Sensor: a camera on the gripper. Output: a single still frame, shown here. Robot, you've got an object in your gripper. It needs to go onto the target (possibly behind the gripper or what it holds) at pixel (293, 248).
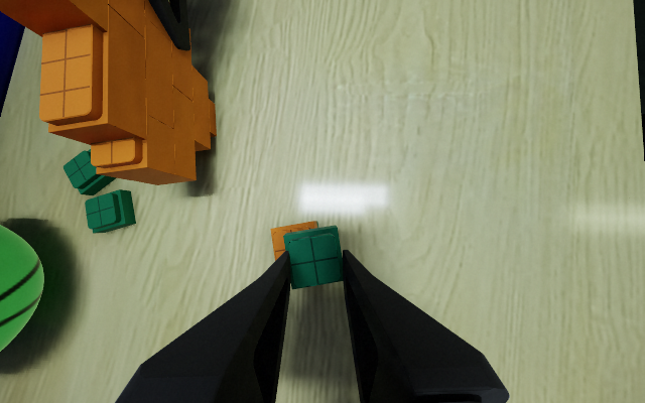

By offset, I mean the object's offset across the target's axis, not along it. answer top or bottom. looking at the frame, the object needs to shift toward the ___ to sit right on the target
top
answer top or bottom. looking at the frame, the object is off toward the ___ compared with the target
bottom
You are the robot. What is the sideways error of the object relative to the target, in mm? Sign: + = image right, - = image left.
+15.5 mm
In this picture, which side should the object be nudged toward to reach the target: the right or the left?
It should be nudged toward the left.
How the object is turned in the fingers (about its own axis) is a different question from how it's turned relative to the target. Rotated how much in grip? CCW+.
+8°
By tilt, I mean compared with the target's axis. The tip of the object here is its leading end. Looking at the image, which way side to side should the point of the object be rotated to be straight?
Right
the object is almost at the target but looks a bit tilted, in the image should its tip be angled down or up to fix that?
its tip should be angled down.
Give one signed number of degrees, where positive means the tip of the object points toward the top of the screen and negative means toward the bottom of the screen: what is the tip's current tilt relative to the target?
6
